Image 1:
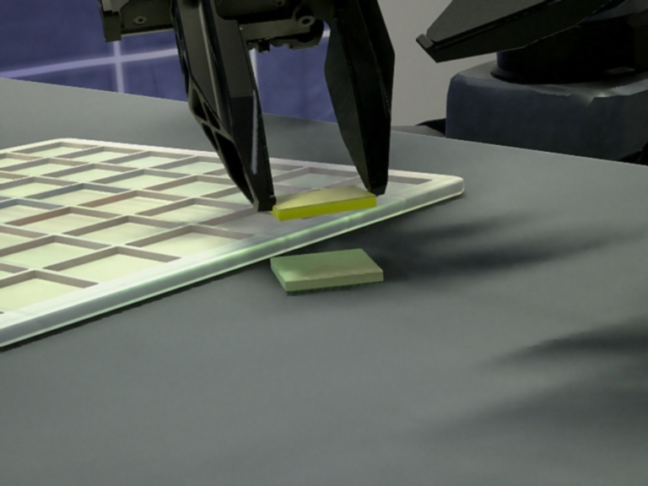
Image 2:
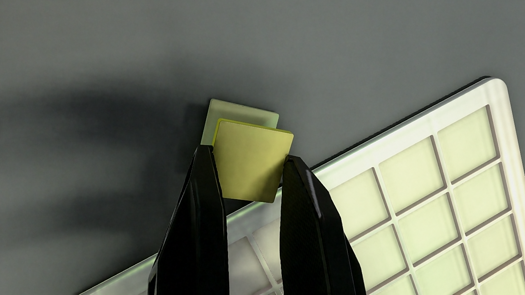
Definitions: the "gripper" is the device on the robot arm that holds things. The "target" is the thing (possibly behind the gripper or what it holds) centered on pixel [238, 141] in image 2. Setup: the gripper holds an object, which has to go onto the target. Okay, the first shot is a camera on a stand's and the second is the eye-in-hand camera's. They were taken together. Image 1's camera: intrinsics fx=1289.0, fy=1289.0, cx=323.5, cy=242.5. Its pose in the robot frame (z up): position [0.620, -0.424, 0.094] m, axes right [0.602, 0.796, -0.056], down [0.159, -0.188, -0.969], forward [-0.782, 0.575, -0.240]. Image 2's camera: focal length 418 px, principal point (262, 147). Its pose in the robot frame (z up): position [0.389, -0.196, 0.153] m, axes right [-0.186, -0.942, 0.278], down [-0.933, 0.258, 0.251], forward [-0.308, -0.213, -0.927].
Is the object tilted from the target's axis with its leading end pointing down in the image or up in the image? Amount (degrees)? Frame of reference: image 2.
up, 5°
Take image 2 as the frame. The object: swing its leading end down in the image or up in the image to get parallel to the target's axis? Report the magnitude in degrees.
down, 5°
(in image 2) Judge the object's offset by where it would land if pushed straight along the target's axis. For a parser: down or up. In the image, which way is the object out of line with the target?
down
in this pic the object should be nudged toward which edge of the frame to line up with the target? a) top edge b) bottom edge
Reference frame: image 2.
a
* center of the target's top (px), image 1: (325, 264)
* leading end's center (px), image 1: (319, 208)
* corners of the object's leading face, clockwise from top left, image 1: (264, 209), (355, 195), (377, 206), (279, 221)
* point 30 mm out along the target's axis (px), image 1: (318, 156)
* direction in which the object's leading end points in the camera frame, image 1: [0.12, 0.98, 0.17]
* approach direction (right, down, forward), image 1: [0.06, 0.97, 0.24]
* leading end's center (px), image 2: (246, 161)
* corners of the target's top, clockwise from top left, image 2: (211, 98), (280, 114), (262, 179), (195, 168)
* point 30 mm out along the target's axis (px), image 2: (260, 163)
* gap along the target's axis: 15 mm
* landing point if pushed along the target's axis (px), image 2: (236, 149)
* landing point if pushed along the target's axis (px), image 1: (322, 261)
